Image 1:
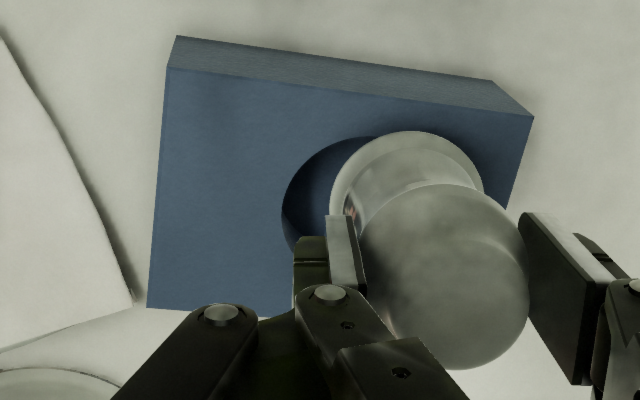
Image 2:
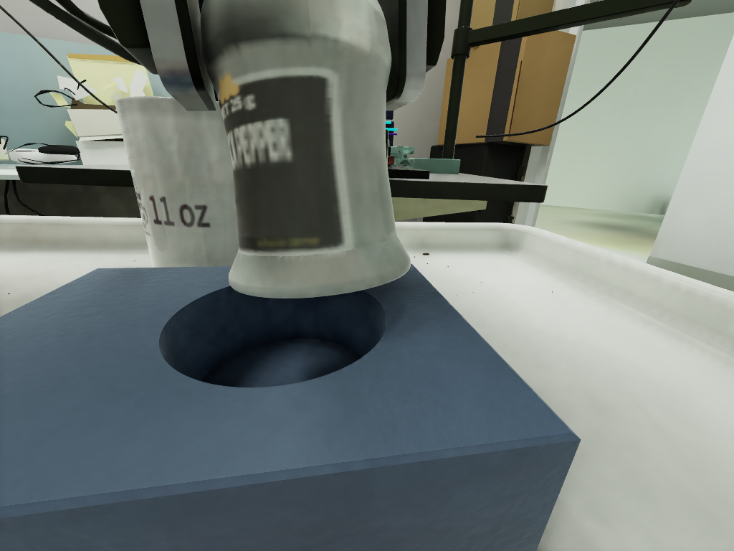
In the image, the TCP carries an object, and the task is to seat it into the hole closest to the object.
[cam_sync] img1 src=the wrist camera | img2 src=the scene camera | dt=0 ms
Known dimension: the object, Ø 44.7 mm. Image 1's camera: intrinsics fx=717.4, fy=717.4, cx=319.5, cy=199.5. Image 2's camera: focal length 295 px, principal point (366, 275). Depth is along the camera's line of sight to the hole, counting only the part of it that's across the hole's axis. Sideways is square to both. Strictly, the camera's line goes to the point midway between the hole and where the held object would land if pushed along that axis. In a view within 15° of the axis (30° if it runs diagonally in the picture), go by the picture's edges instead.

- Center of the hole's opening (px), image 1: (363, 213)
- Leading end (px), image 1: (406, 206)
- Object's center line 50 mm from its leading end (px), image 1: (441, 273)
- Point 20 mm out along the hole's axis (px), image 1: (375, 245)
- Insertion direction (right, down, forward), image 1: [-0.11, -0.42, 0.90]
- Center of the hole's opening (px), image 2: (283, 314)
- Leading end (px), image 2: (323, 271)
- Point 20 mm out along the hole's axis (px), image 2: (277, 231)
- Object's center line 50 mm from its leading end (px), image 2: (299, 48)
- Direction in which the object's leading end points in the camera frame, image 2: [0.07, 0.97, 0.24]
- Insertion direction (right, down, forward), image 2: [-0.04, 0.93, 0.35]
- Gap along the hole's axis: 8 mm
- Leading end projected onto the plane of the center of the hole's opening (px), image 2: (324, 299)
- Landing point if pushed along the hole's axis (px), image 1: (400, 194)
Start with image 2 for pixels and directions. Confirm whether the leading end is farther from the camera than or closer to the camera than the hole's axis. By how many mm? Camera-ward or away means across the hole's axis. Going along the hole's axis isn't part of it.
Farther, 7 mm
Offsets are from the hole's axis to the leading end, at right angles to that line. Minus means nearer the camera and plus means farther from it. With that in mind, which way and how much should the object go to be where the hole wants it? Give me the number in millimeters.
-7 mm
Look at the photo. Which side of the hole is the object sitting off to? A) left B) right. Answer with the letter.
B
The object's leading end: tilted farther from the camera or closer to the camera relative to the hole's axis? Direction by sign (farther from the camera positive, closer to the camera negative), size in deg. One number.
-8
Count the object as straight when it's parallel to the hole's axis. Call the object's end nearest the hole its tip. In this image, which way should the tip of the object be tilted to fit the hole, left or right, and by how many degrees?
Left, 5 degrees
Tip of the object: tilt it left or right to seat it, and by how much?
Left by 5°
